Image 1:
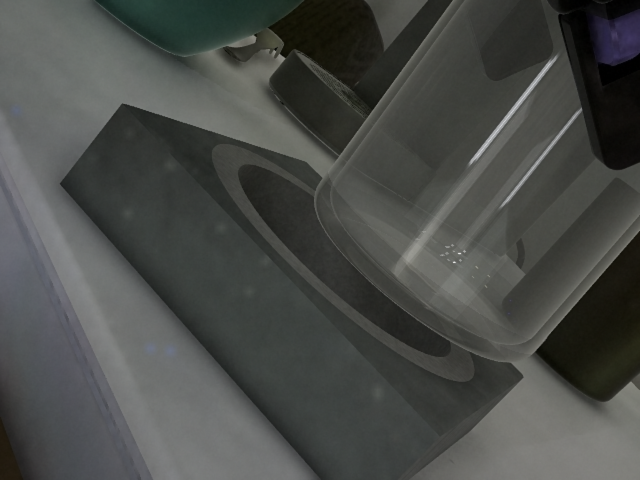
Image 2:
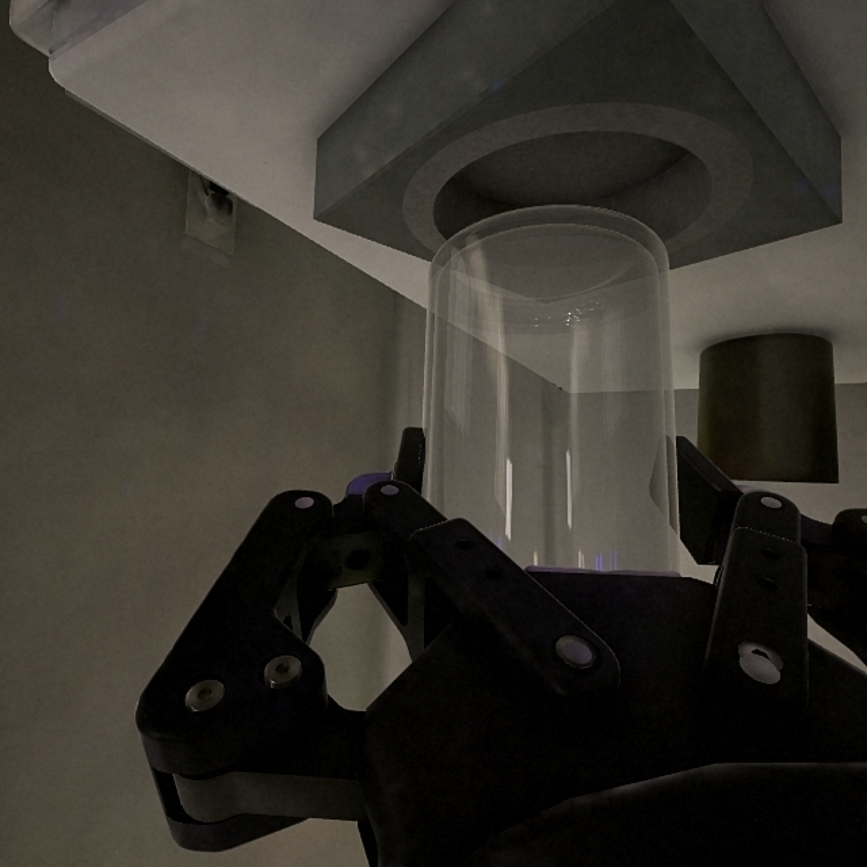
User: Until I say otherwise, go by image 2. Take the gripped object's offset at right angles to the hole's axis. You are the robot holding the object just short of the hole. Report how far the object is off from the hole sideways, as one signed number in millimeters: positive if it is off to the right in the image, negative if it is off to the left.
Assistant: -6.1 mm
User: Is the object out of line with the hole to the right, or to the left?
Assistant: left
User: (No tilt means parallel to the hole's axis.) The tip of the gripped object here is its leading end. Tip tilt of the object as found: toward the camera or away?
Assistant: As found, the tip is tilted 4.6° away from the camera.
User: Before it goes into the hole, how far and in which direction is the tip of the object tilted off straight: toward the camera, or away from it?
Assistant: 4.6° away from the camera
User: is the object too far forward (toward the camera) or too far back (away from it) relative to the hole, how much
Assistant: too far back, 18.3 mm
